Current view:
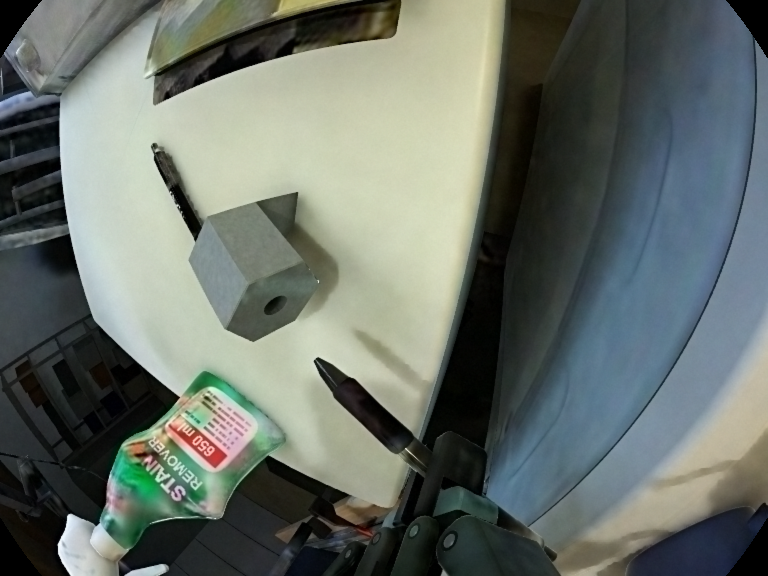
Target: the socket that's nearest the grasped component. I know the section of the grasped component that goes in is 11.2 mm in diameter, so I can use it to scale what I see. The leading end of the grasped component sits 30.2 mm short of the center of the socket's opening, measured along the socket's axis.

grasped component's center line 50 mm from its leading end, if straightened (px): (400, 456)
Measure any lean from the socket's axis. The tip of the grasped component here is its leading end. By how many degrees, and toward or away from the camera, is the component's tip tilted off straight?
4 degrees, toward the camera.
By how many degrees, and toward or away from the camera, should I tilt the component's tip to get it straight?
4 degrees, away from the camera.
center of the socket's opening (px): (275, 305)
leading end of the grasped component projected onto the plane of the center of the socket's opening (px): (275, 305)
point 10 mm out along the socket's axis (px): (287, 322)
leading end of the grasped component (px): (315, 359)
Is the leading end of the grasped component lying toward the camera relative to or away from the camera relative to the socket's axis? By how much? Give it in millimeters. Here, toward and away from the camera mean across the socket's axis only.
away, 0.1 mm
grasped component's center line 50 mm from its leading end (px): (407, 448)
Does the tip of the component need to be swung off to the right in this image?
Yes.
